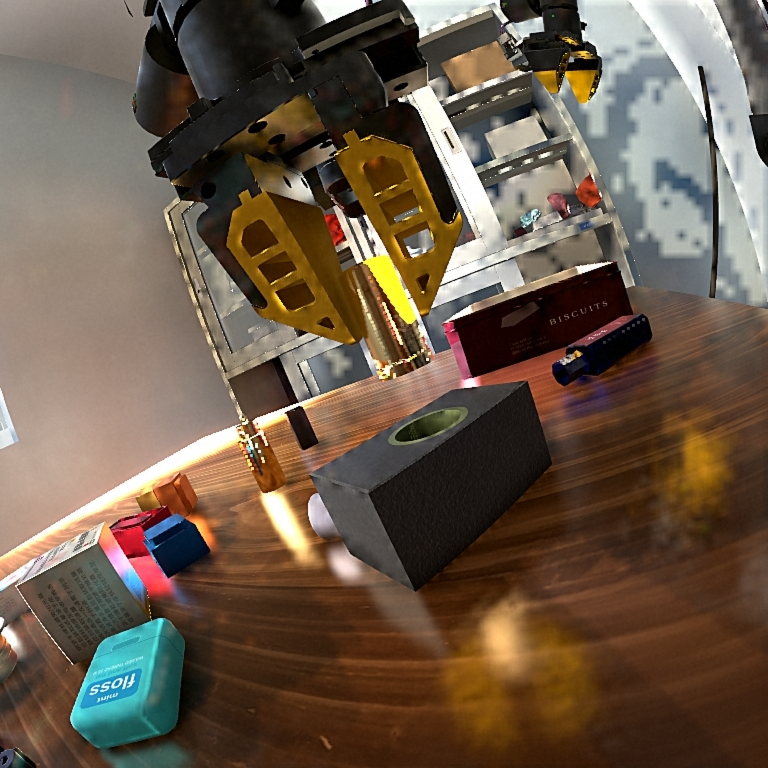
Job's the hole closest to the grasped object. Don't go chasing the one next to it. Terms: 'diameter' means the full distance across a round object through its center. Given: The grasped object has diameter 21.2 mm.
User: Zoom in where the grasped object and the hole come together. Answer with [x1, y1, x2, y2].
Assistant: [270, 160, 580, 470]
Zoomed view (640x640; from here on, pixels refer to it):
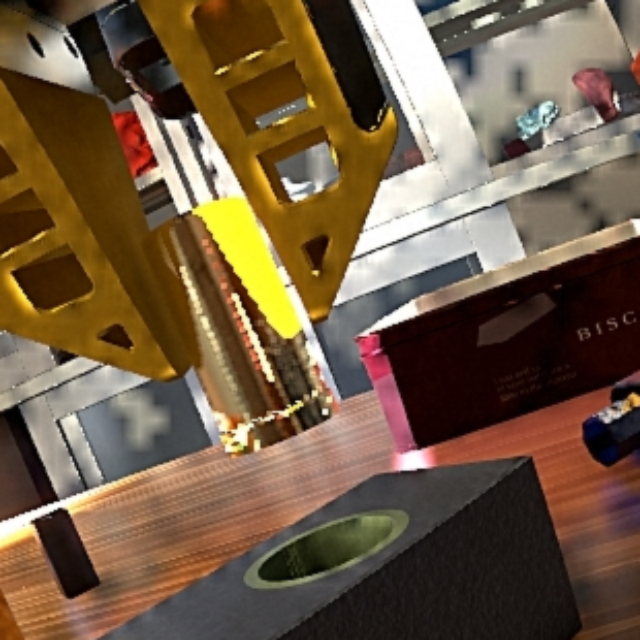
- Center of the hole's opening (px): (325, 547)
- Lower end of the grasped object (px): (284, 433)
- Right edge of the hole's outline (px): (394, 519)
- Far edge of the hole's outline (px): (319, 529)
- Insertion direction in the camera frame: [0.38, 0.92, 0.14]
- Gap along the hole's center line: 21.1 mm
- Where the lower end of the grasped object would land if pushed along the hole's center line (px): (327, 540)
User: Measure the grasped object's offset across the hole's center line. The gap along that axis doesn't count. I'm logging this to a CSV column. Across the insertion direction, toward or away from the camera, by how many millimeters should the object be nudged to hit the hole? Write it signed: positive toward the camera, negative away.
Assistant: 3.5
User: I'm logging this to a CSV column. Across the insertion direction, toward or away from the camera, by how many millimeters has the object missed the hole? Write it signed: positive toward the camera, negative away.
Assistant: -3.5
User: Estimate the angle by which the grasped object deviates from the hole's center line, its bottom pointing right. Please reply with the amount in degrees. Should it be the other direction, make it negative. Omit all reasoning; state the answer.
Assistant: +1
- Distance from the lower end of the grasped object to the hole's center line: 3.5 mm
